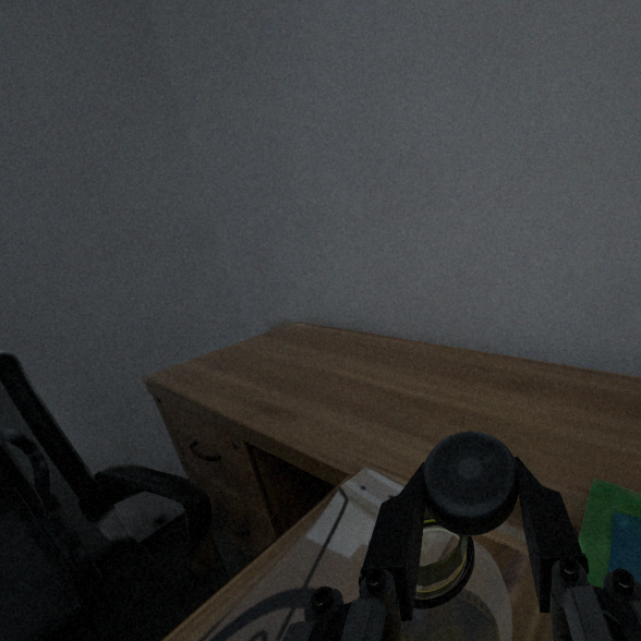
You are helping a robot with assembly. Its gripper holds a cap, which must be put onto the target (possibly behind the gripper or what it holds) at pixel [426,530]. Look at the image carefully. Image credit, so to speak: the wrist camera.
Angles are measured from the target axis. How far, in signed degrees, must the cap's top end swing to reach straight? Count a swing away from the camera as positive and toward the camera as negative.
+17°
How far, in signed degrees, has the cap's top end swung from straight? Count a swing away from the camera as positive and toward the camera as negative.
-17°
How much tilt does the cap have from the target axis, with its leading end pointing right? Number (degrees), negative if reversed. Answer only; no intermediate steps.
1
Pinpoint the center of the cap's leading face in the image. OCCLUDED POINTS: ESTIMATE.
(471, 485)
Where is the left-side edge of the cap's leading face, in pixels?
(423, 494)
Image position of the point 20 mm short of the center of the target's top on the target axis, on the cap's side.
(421, 496)
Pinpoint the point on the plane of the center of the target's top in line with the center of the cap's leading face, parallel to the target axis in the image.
(474, 525)
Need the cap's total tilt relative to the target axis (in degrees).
17
